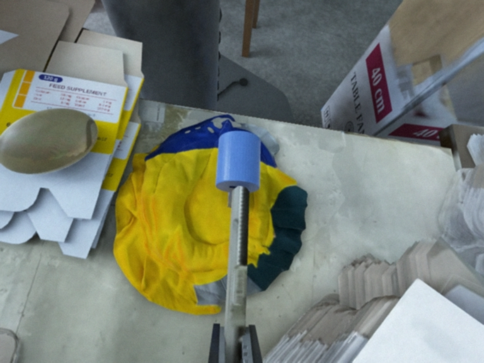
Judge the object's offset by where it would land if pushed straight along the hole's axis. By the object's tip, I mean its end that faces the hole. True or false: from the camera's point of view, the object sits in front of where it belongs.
True
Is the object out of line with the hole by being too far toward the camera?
Yes
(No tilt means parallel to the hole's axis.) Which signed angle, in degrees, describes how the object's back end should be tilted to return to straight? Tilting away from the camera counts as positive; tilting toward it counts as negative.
+5°
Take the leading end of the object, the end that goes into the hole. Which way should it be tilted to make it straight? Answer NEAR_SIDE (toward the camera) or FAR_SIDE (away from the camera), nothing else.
NEAR_SIDE
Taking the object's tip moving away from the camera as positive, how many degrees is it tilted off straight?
5°
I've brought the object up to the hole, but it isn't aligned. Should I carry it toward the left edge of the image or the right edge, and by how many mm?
The left edge, 2.3 mm
